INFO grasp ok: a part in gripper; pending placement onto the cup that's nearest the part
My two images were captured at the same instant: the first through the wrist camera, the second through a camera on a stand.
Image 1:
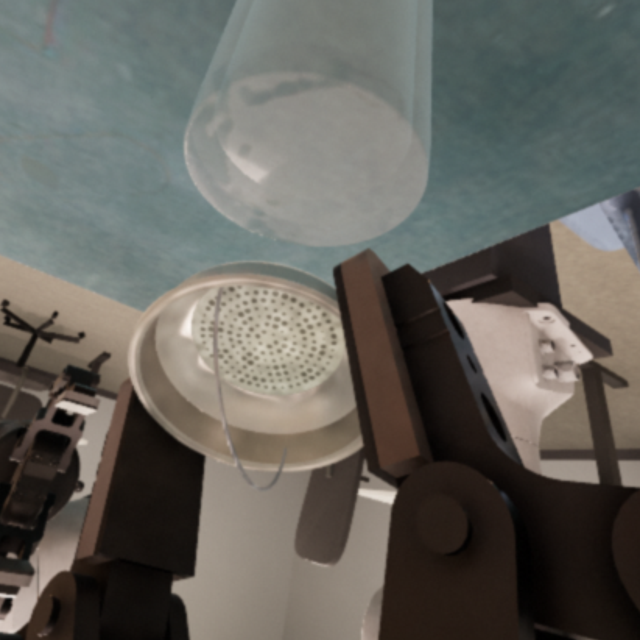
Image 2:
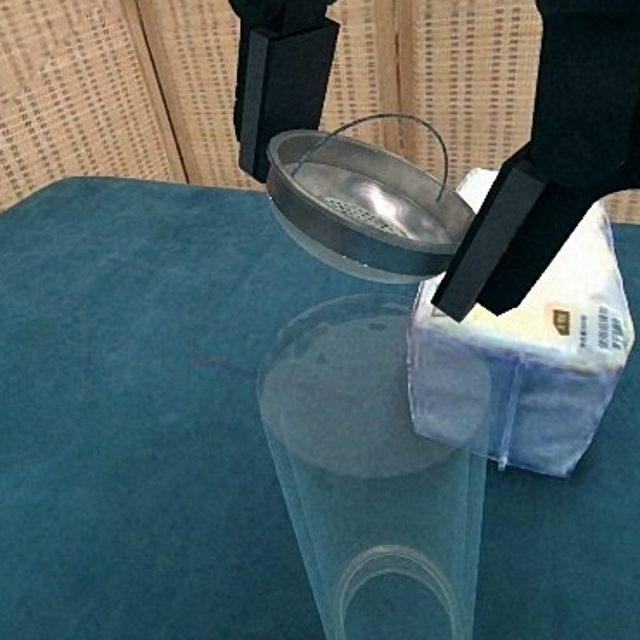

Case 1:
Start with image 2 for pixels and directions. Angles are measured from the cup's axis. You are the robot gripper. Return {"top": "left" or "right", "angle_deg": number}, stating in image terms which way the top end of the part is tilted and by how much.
{"top": "right", "angle_deg": 27.9}
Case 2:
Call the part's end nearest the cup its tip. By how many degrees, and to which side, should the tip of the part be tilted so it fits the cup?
27.9° to the right
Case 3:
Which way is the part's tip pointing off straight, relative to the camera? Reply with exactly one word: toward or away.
toward
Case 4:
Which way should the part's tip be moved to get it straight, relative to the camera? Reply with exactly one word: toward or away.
away
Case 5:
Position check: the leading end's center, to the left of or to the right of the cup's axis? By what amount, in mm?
1 mm left
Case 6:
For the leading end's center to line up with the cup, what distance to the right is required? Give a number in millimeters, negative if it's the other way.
1
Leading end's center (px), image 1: [266, 338]
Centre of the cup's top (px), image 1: [300, 179]
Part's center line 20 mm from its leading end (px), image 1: [250, 409]
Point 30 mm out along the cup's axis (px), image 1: [280, 273]
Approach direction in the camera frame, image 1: [0.19, -0.84, 0.50]
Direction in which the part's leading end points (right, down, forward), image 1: [0.14, -0.51, 0.85]
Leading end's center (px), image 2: [351, 234]
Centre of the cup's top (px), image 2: [368, 367]
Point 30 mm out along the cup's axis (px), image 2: [359, 287]
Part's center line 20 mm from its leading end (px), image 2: [385, 161]
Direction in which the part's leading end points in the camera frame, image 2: [-0.33, 0.82, 0.47]
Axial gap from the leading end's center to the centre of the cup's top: 47 mm
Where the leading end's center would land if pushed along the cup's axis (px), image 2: [366, 367]
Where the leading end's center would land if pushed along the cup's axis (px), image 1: [299, 180]
